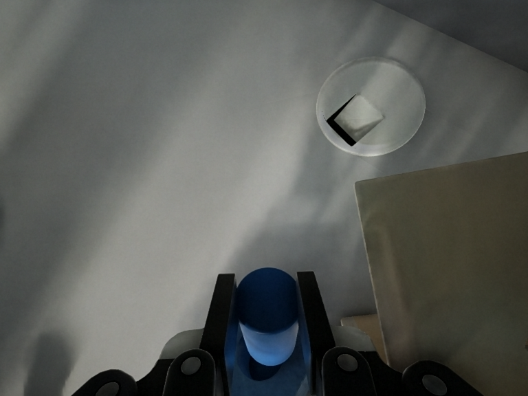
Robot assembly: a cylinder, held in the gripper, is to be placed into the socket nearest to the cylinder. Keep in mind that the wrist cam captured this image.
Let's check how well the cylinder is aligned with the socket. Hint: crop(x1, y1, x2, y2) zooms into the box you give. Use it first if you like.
crop(210, 266, 340, 396)
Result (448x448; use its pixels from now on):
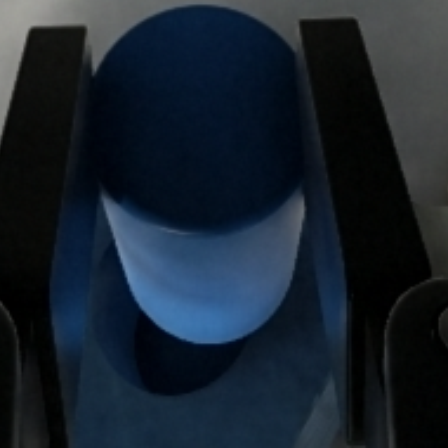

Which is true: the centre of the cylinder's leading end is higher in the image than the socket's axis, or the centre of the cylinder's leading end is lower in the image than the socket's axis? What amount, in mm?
4.4 mm higher

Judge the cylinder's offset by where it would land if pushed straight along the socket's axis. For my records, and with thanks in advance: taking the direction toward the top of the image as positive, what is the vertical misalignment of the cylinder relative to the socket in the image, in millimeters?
+4.4 mm

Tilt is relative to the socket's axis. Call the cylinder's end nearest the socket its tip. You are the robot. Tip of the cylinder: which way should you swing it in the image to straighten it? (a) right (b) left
a

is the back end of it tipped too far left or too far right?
right
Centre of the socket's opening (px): [172, 294]
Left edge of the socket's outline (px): [91, 298]
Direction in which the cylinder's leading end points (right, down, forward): [0.04, 0.67, 0.74]
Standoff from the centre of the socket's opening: 11.1 mm
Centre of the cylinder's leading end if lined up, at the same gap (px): [160, 278]
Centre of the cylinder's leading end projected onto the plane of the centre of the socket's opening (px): [219, 264]
